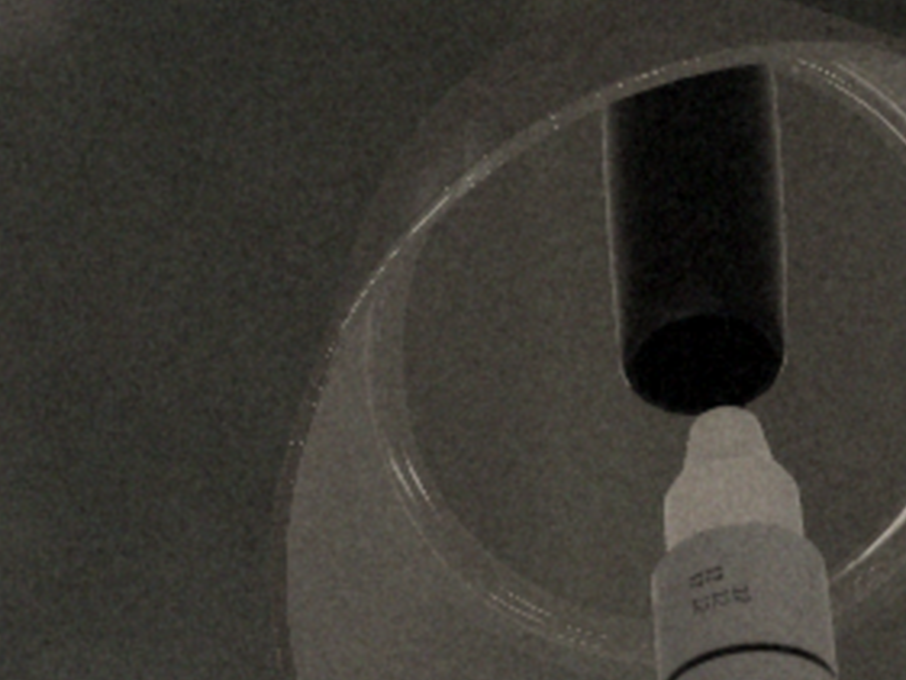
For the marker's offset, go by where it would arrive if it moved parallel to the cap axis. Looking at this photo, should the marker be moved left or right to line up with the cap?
It should be moved left.
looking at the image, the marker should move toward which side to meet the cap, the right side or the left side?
the left side
